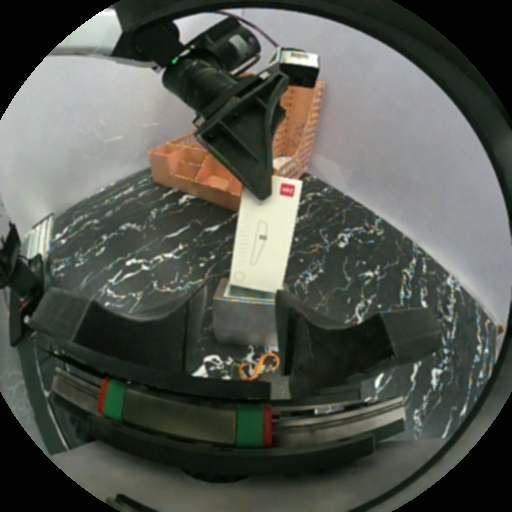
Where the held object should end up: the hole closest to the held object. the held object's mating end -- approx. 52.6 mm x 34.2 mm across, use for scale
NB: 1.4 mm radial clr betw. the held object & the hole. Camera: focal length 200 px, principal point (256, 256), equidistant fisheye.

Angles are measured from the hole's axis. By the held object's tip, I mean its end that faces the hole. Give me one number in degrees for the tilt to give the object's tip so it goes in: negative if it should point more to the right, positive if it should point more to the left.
-3°

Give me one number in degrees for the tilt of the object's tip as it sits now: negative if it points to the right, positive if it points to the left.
+3°

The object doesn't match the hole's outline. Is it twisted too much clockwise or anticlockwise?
clockwise

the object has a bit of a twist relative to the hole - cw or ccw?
cw
